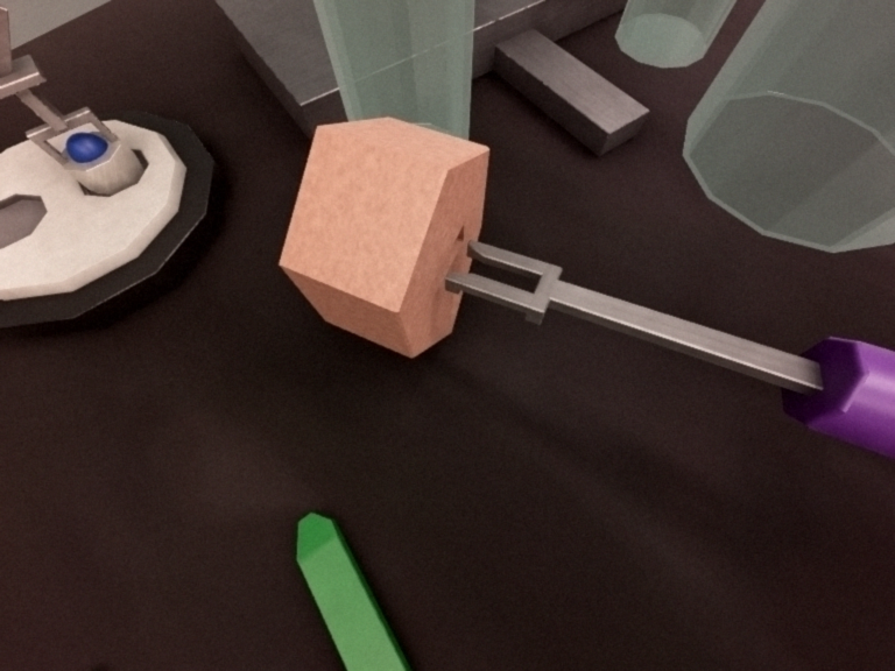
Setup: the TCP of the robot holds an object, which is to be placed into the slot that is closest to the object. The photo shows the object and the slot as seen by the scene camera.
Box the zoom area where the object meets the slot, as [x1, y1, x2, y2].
[360, 100, 730, 470]
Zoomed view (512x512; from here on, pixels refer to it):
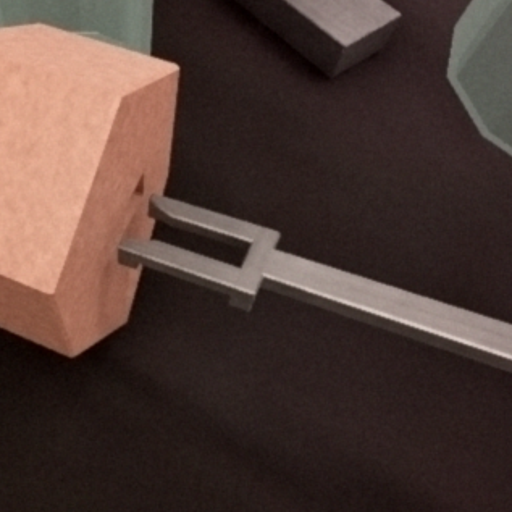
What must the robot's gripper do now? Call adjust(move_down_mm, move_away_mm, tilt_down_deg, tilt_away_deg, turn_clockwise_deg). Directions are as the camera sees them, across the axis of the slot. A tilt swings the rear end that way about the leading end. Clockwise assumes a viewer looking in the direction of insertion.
adjust(-0.4, 0.6, 2, 4, -12)
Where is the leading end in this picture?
(135,227)
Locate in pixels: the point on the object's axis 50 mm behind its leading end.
(464,335)
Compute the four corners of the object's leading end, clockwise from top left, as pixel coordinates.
(152,191), (151,210), (116,264), (116,245)
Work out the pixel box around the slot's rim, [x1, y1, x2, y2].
[102, 171, 144, 269]
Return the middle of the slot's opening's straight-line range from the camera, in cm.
8.1 cm
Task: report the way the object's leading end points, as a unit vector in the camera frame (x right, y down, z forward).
[-0.90, -0.35, 0.25]
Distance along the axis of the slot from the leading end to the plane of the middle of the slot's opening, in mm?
2.3 mm
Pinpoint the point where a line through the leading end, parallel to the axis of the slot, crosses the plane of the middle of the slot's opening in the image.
(122,222)
